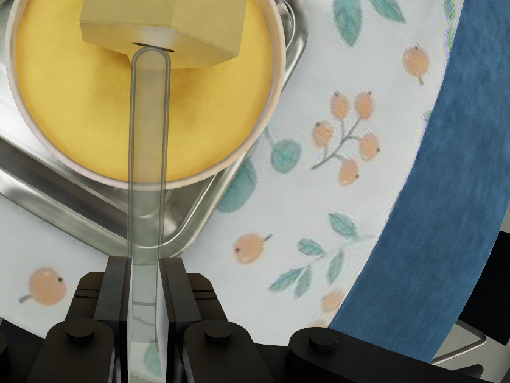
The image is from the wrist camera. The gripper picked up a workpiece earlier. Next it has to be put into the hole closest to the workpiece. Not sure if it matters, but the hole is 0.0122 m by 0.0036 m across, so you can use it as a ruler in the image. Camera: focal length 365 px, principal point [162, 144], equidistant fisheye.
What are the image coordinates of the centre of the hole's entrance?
[153, 47]

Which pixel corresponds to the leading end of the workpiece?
[151, 46]

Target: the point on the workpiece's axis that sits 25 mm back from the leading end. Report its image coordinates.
[148, 137]

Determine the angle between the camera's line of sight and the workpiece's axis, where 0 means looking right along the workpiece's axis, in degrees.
76.4

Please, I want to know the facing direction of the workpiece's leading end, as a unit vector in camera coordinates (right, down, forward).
[0.03, -1.00, -0.03]

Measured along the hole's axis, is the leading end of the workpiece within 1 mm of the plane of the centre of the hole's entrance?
yes

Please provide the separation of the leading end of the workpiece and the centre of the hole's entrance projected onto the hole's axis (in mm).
0.3

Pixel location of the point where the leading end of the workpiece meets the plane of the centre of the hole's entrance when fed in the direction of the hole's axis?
[152, 45]

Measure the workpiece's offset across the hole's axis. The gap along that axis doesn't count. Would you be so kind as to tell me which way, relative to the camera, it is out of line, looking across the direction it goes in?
Toward the camera

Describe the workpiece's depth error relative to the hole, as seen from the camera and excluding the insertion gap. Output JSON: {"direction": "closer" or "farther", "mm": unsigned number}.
{"direction": "closer", "mm": 2.5}

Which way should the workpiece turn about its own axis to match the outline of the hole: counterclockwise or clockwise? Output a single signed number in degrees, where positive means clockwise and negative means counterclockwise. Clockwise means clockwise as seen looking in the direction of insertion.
13.3

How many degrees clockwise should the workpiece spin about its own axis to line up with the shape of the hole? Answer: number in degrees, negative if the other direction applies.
13.3

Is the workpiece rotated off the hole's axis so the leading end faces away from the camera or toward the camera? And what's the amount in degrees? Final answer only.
1.6 degrees away

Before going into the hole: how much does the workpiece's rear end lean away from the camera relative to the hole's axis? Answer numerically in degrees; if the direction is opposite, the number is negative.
-1.6

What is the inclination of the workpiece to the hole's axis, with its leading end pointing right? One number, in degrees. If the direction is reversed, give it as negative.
-8.4

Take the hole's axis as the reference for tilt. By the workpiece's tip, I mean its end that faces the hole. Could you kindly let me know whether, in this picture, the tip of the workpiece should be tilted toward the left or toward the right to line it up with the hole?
The tip should be tilted toward the right.

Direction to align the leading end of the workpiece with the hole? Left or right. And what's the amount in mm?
0.6 mm right

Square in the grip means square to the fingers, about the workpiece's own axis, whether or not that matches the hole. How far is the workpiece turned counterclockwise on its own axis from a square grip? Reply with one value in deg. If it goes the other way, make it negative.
6.3
